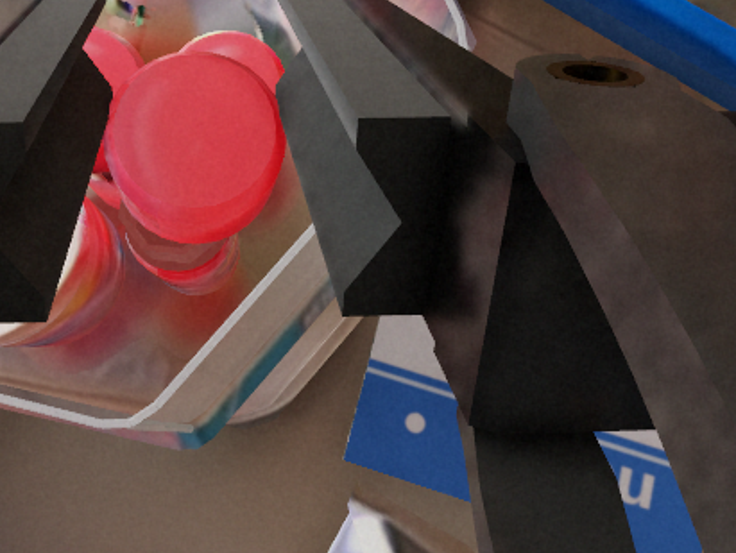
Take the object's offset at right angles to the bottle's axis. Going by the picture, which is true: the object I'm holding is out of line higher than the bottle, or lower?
higher
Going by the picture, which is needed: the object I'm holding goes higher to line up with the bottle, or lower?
lower
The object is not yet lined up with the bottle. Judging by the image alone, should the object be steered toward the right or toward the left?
Toward the left
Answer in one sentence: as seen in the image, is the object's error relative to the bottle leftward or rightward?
Its error is rightward.
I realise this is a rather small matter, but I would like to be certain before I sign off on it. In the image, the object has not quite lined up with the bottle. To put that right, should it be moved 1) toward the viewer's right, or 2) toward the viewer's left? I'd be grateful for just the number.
2
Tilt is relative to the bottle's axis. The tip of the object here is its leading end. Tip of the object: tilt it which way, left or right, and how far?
3.8° to the right
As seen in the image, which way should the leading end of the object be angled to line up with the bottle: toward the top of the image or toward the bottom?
top
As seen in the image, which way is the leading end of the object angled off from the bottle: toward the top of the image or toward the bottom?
bottom
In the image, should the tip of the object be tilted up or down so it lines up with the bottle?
up
